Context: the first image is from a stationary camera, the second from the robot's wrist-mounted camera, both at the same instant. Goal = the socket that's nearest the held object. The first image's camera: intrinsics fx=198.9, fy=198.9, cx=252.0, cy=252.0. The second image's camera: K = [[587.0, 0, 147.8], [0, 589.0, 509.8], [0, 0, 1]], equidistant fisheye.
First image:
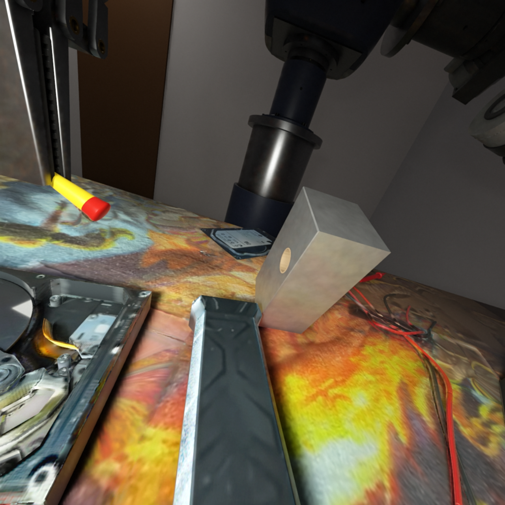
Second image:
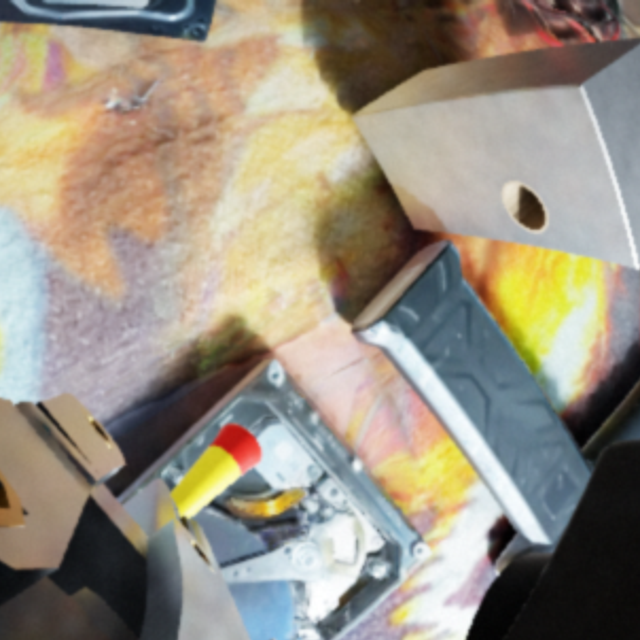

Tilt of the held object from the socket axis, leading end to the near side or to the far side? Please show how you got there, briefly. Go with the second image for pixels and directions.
If it were straight, the held object would be seen about 86° from end-on
It's seen about 60° from end-on
Its tail end leans 86 - 60 = 26° to the near side, so its leading end points to the far side
Final answer: Far side
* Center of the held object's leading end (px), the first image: [104, 214]
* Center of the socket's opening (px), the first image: [284, 260]
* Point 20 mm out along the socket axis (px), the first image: [257, 253]
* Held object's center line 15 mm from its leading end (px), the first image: [78, 196]
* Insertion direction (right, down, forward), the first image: [0.95, 0.25, 0.18]
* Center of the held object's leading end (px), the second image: [245, 440]
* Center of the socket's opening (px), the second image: [524, 207]
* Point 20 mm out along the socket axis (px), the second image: [487, 238]
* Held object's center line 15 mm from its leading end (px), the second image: [208, 477]
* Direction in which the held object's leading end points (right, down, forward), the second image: [0.68, -0.66, 0.31]
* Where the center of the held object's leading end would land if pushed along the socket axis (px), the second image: [525, 208]
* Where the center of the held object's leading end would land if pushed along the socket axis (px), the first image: [285, 260]
